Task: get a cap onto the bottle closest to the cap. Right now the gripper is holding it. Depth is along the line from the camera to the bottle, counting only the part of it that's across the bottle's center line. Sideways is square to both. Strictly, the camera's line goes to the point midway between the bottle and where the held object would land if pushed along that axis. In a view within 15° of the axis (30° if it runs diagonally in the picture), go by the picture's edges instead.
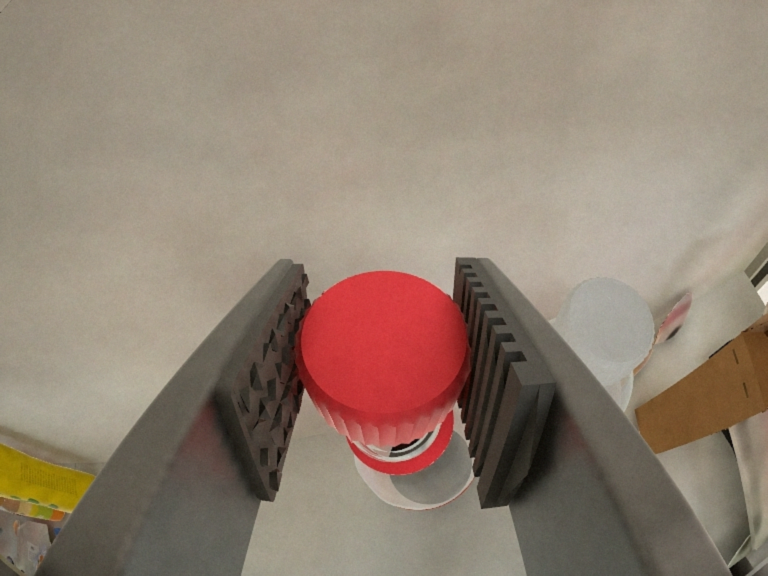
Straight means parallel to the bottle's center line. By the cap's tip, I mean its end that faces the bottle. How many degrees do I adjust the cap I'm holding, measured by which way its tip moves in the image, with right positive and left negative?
11°

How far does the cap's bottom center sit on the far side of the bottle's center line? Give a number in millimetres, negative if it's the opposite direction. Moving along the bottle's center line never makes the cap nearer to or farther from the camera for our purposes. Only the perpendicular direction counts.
0.5

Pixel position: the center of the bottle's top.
(389, 408)

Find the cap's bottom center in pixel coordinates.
(384, 375)

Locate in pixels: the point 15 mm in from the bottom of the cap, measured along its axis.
(383, 337)

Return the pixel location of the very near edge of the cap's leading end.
(424, 438)

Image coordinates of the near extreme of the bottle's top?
(416, 450)

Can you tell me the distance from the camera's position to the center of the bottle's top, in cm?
9.0 cm

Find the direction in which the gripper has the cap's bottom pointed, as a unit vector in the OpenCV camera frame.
[0.01, 0.63, 0.78]

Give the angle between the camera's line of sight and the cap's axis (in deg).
24°

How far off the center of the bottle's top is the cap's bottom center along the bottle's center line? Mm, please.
19.7 mm

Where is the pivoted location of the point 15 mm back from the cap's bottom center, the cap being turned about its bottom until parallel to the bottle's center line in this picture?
(367, 344)

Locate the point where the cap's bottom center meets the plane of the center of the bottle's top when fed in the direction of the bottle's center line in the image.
(398, 400)
